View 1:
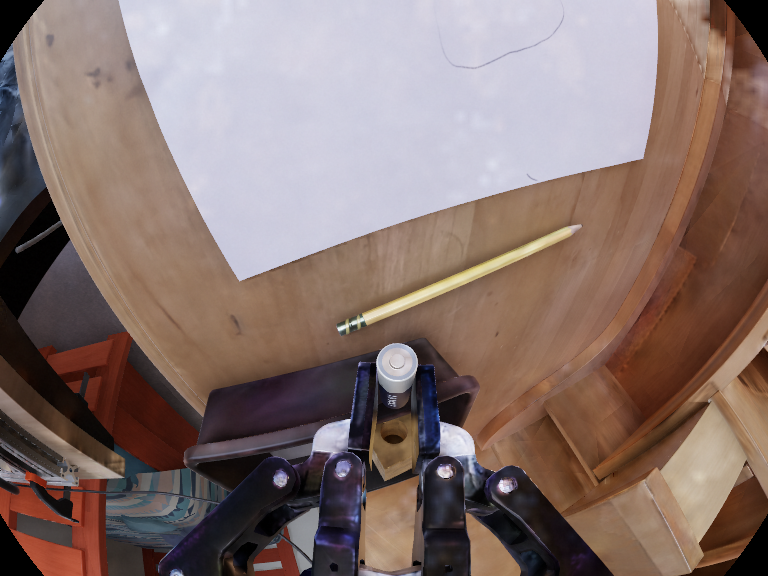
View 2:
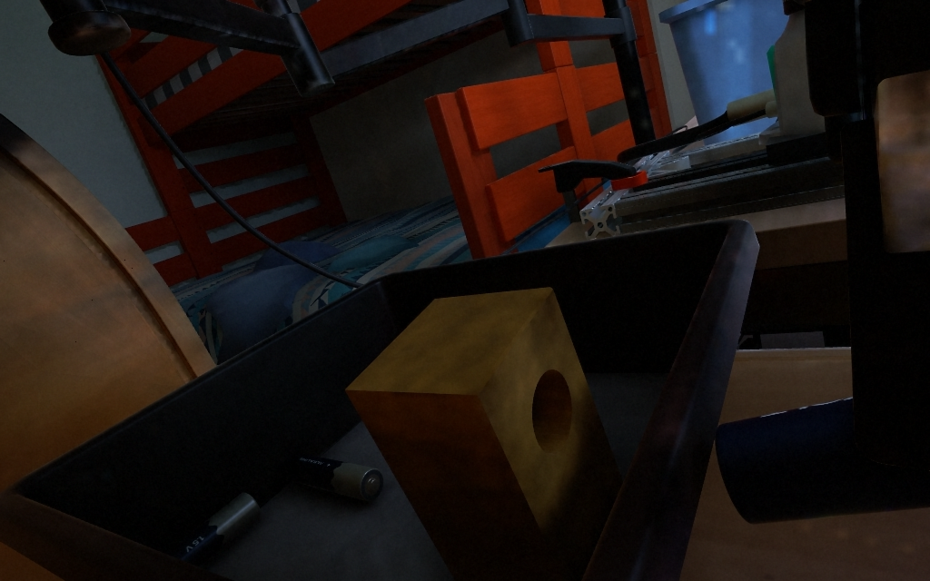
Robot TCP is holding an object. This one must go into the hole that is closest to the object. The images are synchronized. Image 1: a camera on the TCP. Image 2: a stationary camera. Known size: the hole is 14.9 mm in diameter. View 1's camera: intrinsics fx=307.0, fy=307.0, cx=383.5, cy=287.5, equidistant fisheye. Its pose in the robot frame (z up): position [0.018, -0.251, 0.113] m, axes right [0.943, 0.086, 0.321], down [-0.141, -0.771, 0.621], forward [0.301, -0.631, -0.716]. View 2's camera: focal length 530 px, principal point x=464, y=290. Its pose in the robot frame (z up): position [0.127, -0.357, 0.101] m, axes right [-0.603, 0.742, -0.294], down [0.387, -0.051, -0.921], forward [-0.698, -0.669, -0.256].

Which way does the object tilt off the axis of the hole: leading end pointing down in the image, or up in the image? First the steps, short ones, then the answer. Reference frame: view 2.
Leading end at x=734, y=472
10 mm back along its center line: x=810, y=461
If it were straight, that would be at x=815, y=481
The difference has a component of 20.1 px up in the image
At about 7.73 px/mm, that's 20.1 / 7.73 = 2.6 mm
Its rear end leans asin(2.6 / 10) = 15° that way, so its leading end points down in the image
So: down
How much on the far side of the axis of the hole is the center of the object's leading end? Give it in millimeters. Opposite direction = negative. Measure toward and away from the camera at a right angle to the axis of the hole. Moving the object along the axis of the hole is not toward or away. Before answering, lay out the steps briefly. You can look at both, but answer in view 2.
View 2: leading end at x=734, y=472, hole at x=553, y=411
View 1: leading end at x=394, y=395, hole at x=394, y=431
Let g be the gap along the axis, d the offset away from view 2's camera, and s the offset downward in view 2
s ≈ 7.2 mm
In view 2 it looks 26.5 mm out along the axis: 0.88 g + 0.47 d - 0.02 s = 26.5
In view 1 it looks -0.9 mm across the axis (right is positive): -0.97 d + 0.23 s = -0.9
Solving: g = 28.9 mm, d = 2.6 mm
So: 2.6
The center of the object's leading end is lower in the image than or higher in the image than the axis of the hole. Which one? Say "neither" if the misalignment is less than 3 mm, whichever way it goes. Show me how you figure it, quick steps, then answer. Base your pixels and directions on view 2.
Leading end at x=734, y=472, hole at x=553, y=411
Gap along the axis ≈ 28.8 mm
Pushed straight in, it lands at x=558, y=453
Its miss has a component of 41.6 px down in the image
Scale that way ≈ 5.75 px/mm
Offset = 41.6 / 5.75 = 7.2 mm
So: lower
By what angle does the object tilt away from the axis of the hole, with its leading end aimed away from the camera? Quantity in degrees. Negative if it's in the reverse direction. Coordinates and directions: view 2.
4
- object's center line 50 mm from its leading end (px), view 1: x=397, y=360
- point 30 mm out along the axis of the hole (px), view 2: x=737, y=421
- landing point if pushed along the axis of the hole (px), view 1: x=393, y=419
